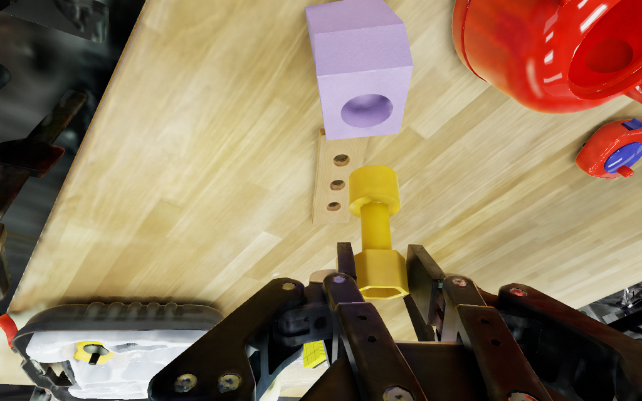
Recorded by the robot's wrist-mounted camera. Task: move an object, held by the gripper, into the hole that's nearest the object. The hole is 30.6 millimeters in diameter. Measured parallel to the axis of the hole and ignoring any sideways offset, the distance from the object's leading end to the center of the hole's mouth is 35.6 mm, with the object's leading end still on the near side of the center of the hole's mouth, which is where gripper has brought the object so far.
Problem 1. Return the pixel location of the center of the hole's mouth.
[366, 112]

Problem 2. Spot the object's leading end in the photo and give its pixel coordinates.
[372, 178]

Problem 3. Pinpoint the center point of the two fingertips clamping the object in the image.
[377, 259]

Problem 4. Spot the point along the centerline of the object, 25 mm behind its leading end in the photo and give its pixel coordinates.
[374, 217]

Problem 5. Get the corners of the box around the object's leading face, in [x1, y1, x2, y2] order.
[348, 164, 397, 191]

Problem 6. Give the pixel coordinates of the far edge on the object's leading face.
[373, 191]

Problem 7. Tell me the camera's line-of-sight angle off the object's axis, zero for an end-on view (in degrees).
57

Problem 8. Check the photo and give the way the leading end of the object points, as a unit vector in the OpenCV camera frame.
[0.03, -0.87, 0.49]

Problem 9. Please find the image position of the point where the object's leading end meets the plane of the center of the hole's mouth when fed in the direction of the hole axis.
[366, 128]

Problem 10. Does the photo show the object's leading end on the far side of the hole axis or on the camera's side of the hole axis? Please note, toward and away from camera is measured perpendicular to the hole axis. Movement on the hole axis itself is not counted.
Far side

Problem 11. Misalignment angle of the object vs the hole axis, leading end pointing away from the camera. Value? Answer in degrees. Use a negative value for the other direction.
7

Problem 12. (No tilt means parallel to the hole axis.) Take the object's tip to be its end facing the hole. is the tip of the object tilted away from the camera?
yes

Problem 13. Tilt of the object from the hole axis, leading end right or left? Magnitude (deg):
3° right

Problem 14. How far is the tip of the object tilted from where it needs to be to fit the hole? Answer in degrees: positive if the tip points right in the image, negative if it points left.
+3°

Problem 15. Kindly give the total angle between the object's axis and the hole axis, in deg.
8
